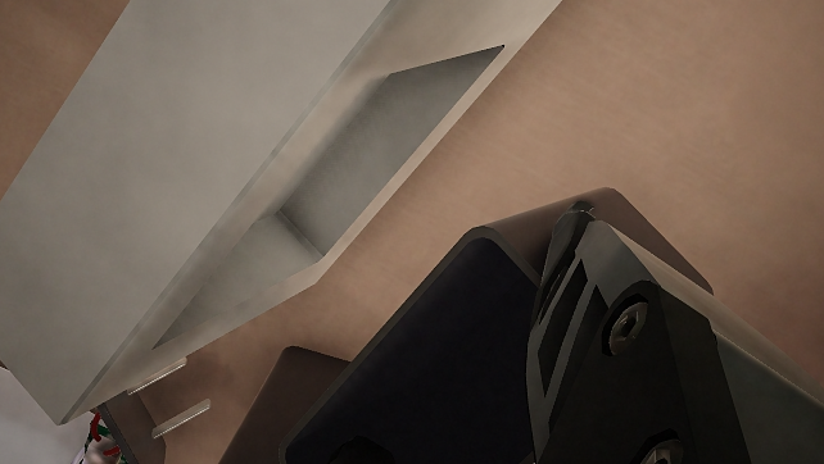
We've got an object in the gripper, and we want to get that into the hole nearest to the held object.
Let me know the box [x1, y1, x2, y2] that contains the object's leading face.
[271, 180, 603, 451]
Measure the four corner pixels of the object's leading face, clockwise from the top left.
(477, 218), (603, 180), (425, 370), (271, 451)
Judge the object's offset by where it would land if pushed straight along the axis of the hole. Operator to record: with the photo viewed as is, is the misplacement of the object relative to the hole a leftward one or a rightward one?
Leftward
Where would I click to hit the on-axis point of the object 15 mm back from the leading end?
(507, 376)
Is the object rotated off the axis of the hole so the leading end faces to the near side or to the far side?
Far side
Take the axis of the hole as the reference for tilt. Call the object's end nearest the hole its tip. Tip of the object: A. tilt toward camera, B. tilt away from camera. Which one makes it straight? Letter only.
A
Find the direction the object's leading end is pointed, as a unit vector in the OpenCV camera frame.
[-0.65, -0.71, 0.27]
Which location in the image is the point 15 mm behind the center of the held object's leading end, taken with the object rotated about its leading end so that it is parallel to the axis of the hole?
(510, 374)
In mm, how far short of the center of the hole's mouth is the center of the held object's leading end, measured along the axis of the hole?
27.2 mm
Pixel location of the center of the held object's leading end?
(446, 308)
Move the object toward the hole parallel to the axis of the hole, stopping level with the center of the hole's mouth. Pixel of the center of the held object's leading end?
(335, 191)
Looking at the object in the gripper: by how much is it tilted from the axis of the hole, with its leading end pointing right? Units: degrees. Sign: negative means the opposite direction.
2
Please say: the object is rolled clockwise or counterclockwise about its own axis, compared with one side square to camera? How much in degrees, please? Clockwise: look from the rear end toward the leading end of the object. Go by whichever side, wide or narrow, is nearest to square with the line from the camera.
Counterclockwise, 29°
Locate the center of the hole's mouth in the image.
(340, 187)
